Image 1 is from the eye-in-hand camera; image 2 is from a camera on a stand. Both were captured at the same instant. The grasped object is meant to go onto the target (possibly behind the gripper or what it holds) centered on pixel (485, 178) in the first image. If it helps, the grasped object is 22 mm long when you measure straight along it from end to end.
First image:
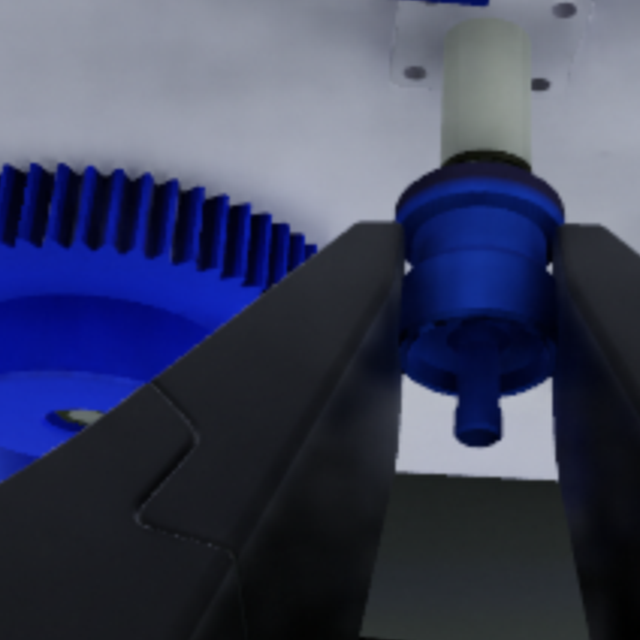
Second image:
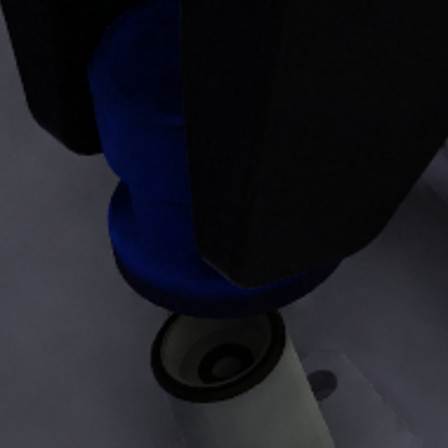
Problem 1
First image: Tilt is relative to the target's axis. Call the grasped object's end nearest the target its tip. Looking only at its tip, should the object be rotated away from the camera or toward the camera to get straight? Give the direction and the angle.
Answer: Toward the camera, 10°
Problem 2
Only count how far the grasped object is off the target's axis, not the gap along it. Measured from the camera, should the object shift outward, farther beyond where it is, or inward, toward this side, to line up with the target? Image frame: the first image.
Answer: Outward
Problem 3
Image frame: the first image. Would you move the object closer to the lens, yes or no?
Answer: No
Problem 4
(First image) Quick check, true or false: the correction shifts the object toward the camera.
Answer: False
